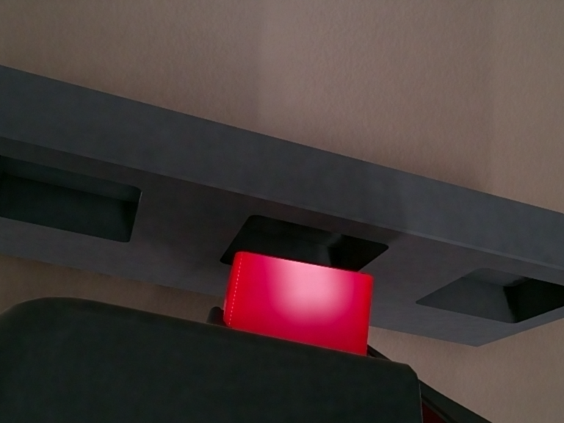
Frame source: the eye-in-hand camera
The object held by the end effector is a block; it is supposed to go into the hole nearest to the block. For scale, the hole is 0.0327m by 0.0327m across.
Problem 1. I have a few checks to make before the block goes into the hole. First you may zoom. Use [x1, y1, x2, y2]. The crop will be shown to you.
[160, 90, 490, 420]
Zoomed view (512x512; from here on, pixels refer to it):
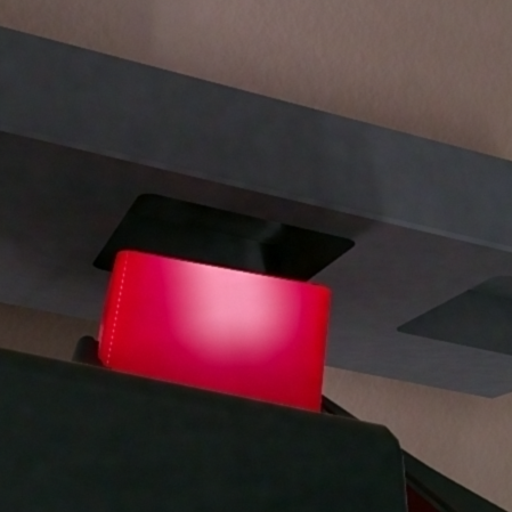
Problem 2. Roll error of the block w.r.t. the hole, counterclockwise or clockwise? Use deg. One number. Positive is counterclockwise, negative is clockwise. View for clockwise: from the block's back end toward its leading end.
9
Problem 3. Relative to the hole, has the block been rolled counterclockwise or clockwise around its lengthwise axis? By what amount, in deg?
Counterclockwise, 9 degrees
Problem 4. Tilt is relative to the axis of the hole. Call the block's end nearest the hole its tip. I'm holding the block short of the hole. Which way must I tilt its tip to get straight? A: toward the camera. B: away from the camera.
B
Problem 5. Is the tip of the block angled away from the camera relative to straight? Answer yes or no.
no
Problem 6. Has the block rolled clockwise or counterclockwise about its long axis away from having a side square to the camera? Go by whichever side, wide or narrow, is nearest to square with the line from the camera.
Clockwise
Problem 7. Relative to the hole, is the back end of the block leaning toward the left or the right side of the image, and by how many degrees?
Toward the left side, 2 degrees
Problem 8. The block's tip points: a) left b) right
b
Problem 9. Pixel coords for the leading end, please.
(209, 296)
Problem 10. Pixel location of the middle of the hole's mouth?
(215, 255)
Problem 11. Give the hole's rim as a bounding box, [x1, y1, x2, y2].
[90, 190, 360, 305]
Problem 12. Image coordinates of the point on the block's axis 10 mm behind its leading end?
(200, 361)
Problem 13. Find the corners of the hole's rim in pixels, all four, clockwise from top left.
(141, 190), (360, 241), (273, 305), (90, 267)
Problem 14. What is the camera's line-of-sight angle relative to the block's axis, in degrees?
73 degrees
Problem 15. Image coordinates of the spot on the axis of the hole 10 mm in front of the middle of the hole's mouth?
(209, 317)
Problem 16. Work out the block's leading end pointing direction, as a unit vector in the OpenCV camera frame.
[0.14, -0.91, 0.39]
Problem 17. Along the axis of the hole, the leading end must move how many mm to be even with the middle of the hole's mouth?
7 mm
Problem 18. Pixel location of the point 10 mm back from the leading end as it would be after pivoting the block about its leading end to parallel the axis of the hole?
(202, 360)
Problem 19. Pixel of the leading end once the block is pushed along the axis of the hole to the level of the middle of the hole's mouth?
(213, 255)
